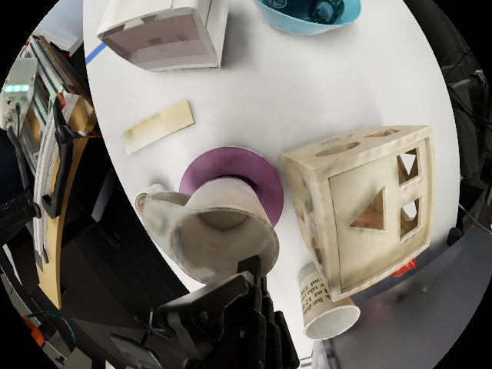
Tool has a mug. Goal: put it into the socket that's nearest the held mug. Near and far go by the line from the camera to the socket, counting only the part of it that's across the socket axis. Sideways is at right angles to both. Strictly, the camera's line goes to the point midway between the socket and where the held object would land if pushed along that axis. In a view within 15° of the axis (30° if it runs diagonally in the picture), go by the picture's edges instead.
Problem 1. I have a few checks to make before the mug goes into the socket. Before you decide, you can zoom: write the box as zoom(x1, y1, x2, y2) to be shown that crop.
zoom(160, 120, 310, 270)
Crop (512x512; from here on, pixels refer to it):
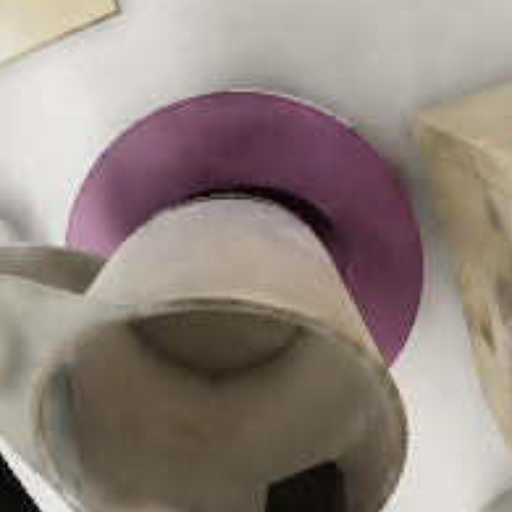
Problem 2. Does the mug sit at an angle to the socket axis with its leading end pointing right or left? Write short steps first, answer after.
Leading end at (218, 288)
50 mm back along its center line: (219, 346)
If it were straight, that would be at (196, 344)
The difference has a component of 22.7 px right
At about 3.36 px/mm, that's 22.7 / 3.36 = 6.8 mm
Its rear end leans asin(6.8 / 50) = 8° that way, so its leading end points left
=> Left
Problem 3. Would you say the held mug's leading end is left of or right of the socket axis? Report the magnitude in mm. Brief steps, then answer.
Leading end at (218, 288), socket at (238, 279)
Gap along the axis ≈ 11.4 mm
Pushed straight in, it lands at (222, 279)
Its miss has a component of 14.9 px left
Scale that way ≈ 2.56 px/mm
Offset = 14.9 / 2.56 = 5.8 mm
=> 5.8 mm left
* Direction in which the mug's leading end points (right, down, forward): [-0.12, -0.24, 0.96]
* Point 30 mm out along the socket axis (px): (229, 307)
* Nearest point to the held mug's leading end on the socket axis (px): (235, 289)
